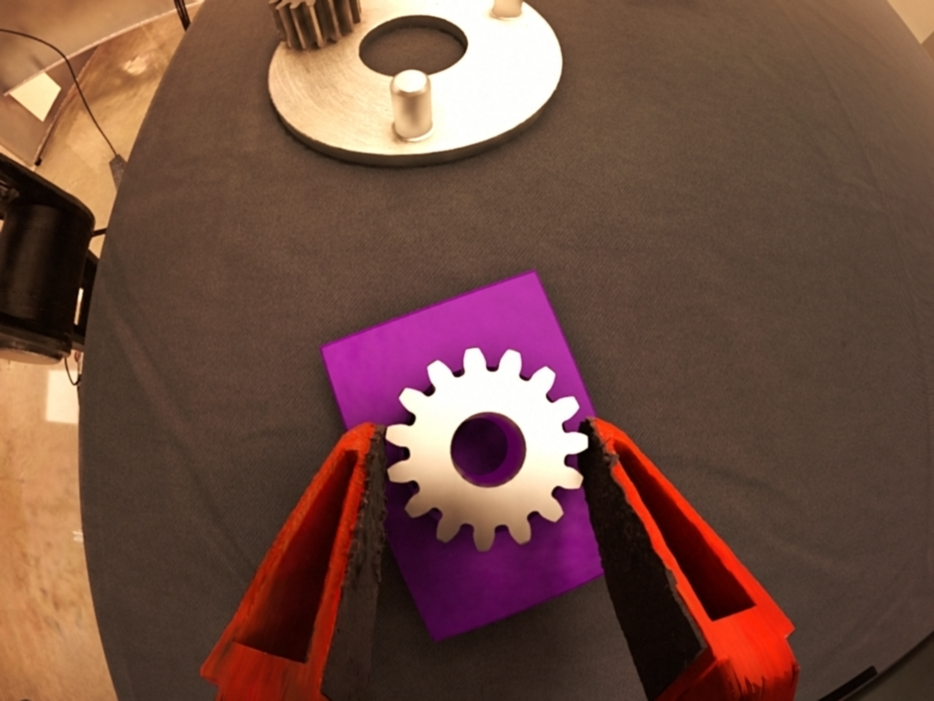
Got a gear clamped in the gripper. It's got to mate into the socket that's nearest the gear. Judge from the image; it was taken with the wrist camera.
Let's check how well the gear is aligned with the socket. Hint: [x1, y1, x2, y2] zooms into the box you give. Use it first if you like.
[340, 300, 640, 600]
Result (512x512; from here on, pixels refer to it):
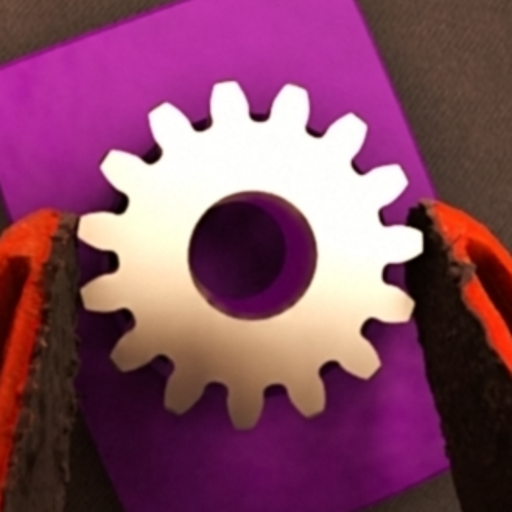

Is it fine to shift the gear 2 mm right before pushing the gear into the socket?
Yes. It's already straight, so go ahead.

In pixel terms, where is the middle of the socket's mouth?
(247, 257)

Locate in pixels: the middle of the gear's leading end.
(236, 250)

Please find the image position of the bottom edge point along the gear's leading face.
(236, 386)

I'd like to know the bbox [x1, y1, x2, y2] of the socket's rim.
[100, 113, 388, 401]

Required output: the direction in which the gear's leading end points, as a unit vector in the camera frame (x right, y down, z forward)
[-0.05, 0.20, 0.98]

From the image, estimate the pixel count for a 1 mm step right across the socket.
6.4

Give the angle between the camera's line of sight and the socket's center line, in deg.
5°

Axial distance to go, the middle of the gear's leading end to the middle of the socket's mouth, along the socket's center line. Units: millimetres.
Hard to tell from nearly end-on: about 0 to 6 mm. A side view would settle it.

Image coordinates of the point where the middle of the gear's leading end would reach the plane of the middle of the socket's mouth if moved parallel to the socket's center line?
(235, 249)

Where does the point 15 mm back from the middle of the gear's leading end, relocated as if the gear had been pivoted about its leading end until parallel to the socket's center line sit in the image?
(244, 253)
